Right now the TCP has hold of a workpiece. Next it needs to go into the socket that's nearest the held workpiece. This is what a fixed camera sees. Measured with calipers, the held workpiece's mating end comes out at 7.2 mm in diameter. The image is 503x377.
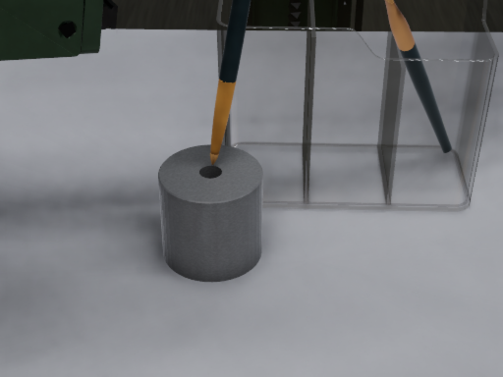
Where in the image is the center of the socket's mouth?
(210, 171)
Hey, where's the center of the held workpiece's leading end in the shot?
(212, 165)
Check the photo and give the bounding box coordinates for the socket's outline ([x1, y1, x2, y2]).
[199, 165, 222, 178]
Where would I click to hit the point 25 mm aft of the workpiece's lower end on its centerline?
(221, 115)
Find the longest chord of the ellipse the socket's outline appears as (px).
23 px
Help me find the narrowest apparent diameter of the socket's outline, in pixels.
13 px
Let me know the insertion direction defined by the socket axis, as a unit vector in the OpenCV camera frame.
[0.00, 0.82, 0.57]
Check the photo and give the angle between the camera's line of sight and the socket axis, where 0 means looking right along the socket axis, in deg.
56°
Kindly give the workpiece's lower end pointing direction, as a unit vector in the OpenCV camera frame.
[-0.18, 0.86, 0.48]
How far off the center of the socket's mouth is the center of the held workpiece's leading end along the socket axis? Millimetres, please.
0.3 mm
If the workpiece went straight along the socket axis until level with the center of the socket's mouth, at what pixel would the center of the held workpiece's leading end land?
(212, 165)
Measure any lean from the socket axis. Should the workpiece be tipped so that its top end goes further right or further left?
left
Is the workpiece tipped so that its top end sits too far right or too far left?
right
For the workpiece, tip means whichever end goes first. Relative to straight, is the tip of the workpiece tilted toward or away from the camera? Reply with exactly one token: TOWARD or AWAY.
TOWARD
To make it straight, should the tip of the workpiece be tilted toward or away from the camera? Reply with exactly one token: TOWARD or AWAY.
AWAY
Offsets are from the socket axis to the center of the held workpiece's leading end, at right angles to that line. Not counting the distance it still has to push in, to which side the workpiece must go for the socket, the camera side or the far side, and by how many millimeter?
To the camera side, 5.0 mm.
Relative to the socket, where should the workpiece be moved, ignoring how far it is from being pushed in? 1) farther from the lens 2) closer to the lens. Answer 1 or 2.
2
